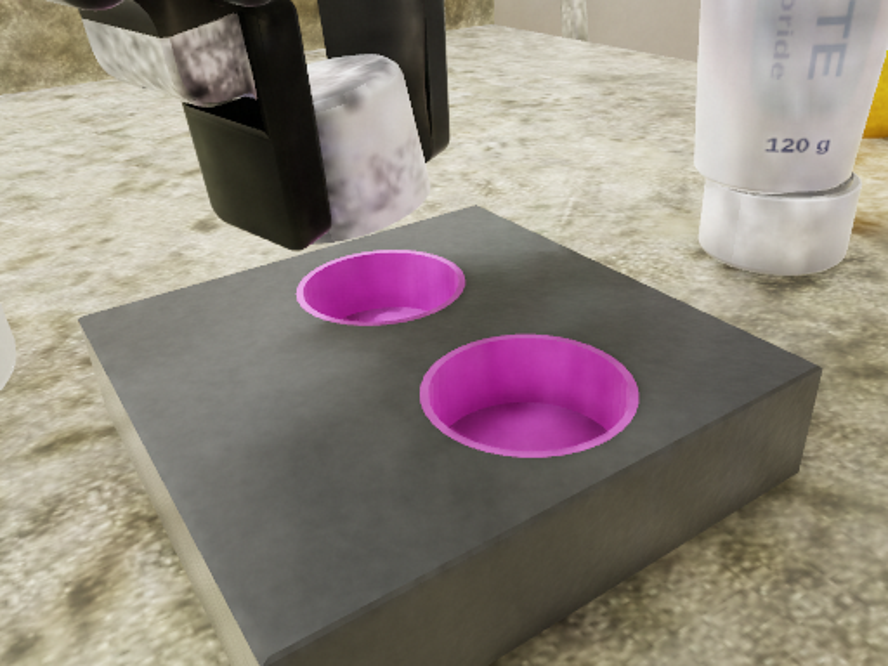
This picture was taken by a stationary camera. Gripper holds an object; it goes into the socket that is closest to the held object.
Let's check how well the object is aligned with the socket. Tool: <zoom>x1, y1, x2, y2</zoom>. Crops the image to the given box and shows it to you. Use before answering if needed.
<zoom>180, 20, 710, 550</zoom>
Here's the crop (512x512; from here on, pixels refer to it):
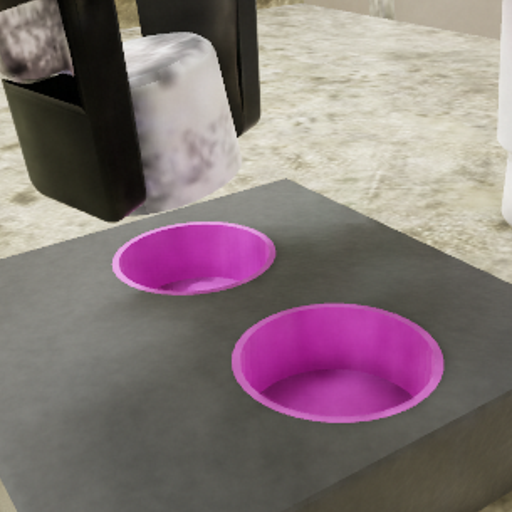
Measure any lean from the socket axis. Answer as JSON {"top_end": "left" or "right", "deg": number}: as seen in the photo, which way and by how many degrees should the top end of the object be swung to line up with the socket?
{"top_end": "right", "deg": 10}
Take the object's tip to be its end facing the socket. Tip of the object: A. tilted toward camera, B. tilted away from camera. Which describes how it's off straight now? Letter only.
B
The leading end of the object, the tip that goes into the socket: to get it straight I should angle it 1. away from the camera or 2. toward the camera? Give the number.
2
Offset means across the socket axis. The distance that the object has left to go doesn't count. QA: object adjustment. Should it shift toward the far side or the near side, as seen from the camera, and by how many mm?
Far side, 7.8 mm
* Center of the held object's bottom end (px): [166, 177]
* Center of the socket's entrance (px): [194, 254]
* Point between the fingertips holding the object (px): [155, 160]
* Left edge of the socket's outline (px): [118, 262]
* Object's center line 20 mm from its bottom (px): [132, 69]
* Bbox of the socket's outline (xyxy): [118, 224, 269, 291]
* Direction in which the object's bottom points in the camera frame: [0.22, 0.81, 0.54]
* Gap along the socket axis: 2.00 cm
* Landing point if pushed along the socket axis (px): [176, 274]
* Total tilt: 11°
